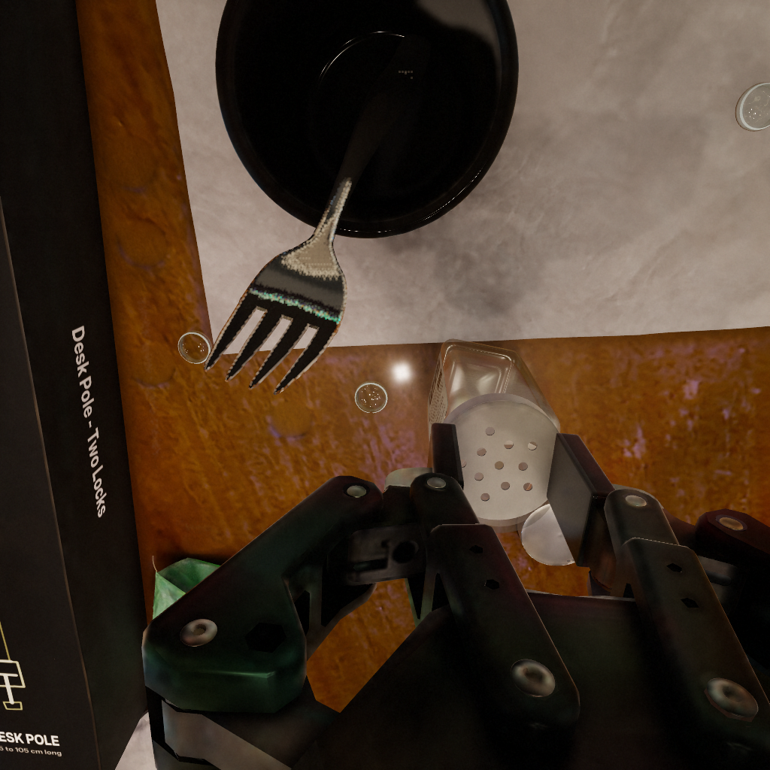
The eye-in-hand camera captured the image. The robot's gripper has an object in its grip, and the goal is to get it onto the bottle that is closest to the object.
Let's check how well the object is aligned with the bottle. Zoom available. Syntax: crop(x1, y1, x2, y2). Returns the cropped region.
crop(360, 250, 700, 590)
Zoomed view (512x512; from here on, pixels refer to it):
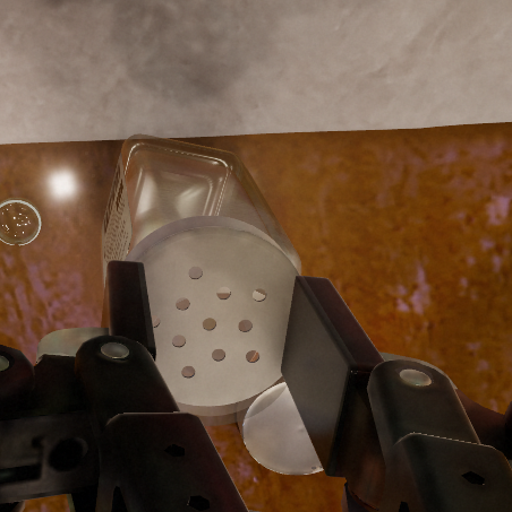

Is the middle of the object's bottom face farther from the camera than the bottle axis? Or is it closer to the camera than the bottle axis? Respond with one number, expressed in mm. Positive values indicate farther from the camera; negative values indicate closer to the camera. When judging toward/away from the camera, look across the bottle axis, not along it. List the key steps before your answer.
Leading end at (204, 304), bottle at (213, 356)
Gap along the axis ≈ 3.0 mm
Pushed straight on, it lands at (202, 297)
Its miss has a component of 59.4 px closer to the camera
Scale that way ≈ 3.94 px/mm
Offset = 59.4 / 3.94 = 15.1 mm
Final answer: -15.1

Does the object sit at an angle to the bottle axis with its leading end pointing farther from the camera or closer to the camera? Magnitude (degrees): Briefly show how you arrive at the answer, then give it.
If it were straight, the object would be seen about 29° from end-on
It's seen about 24° from end-on
Its tail end leans 29 - 24 = 5° closer to the camera, so its leading end points farther from the camera
Final answer: 5° farther

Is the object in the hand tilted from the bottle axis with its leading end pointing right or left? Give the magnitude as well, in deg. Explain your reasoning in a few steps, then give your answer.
Leading end at (204, 304)
10 mm back along its center line: (211, 323)
If it were straight, that would be at (211, 327)
The difference has a component of 1.5 px right
At about 4.95 px/mm, that's 1.5 / 4.95 = 0.3 mm
Its tail end leans asin(0.3 / 10) = 2° that way, so its leading end points left
Final answer: 2° left
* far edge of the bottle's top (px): (232, 424)
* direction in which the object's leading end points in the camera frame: [0.05, -0.27, 0.96]
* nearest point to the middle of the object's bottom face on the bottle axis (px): (215, 363)
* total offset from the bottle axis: 15.2 mm
